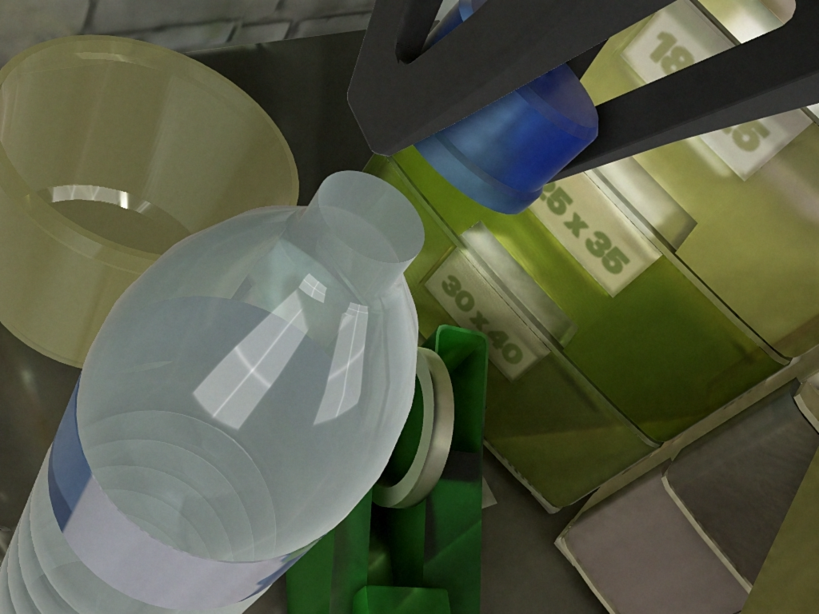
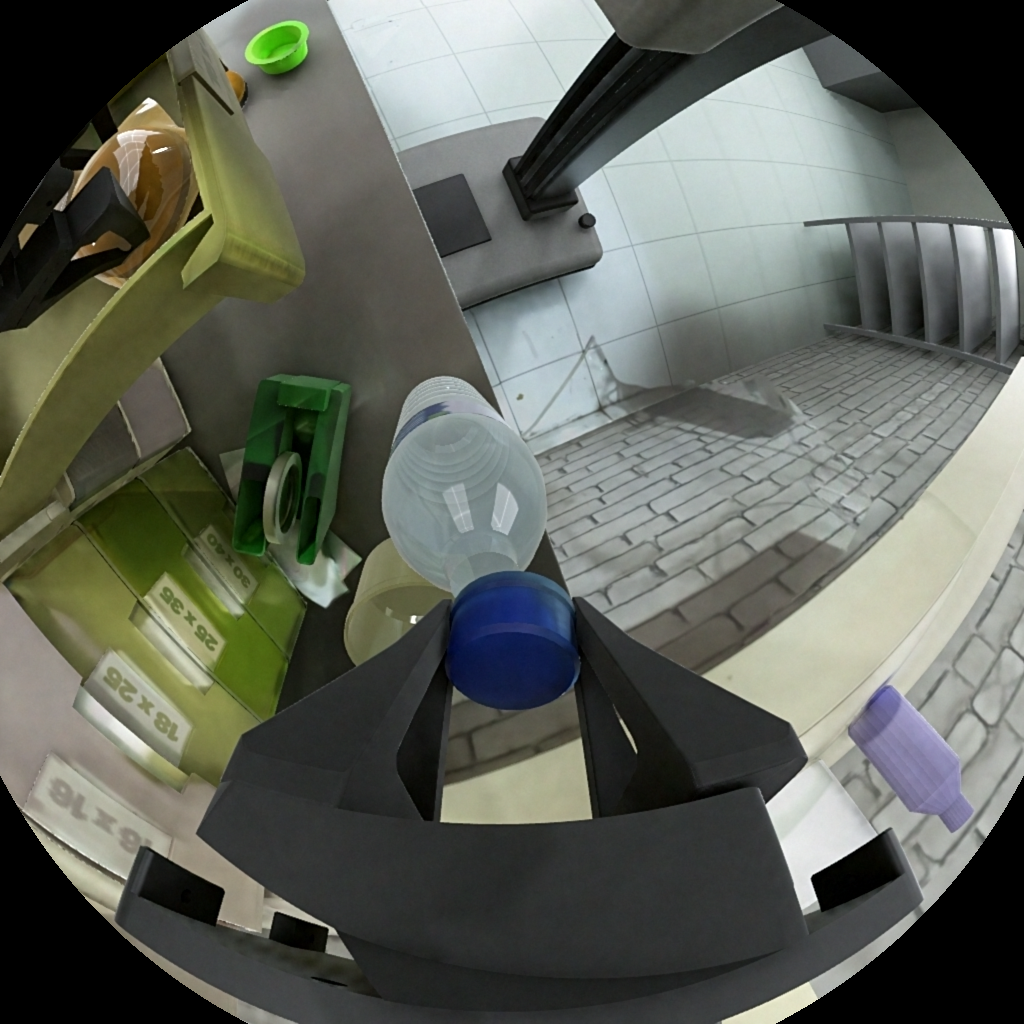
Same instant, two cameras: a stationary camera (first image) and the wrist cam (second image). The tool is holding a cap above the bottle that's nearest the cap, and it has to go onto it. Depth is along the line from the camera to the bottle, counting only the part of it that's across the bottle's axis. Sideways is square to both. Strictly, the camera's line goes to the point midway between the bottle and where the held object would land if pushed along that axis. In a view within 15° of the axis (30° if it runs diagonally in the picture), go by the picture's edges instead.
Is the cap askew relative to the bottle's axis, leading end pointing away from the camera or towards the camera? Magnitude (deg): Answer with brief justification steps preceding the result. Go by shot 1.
If it were straight, the cap would be seen about 59° from end-on
It's seen about 69° from end-on
Its tail end leans 69 - 59 = 10° away from the camera, so its leading end points towards the camera
=> towards, 10°
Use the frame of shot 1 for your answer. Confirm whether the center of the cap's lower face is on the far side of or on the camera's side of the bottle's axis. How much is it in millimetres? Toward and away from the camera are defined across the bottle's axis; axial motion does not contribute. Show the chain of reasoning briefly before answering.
Shot 1: leading end at (459, 139), bottle at (372, 215)
Shot 2: leading end at (513, 621), bottle at (486, 582)
Let g be the gap along the axis, d the offset away from shot 1's camera, and s the offset to the right in shot 1
s ≈ 5.3 mm
In shot 1 it looks 20.6 mm out along the axis: 0.78 g + 0.63 d - 0.01 s = 20.6
In shot 2 it looks 4.4 mm across the axis (right is positive): -0.84 d - 0.54 s = 4.4
Solving: g = 33.5 mm, d = -8.6 mm
=> camera's side, 8.6 mm
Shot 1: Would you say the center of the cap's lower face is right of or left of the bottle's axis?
right
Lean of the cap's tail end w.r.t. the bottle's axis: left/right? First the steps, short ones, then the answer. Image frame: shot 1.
Leading end at (459, 139)
10 mm back along its center line: (496, 101)
If it were straight, that would be at (488, 99)
The difference has a component of 7.7 px right
At about 5.65 px/mm, that's 7.7 / 5.65 = 1.4 mm
Its tail end leans asin(1.4 / 10) = 8° that way, so its leading end points left
=> right
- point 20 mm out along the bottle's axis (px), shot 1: (416, 152)
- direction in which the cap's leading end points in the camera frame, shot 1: [-0.63, 0.57, 0.52]
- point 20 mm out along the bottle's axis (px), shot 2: (496, 618)
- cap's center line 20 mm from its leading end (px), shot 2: (512, 675)
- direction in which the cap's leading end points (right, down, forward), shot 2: [0.01, -0.45, 0.89]
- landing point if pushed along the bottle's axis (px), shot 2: (492, 559)
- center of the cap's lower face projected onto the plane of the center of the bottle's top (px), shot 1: (377, 250)
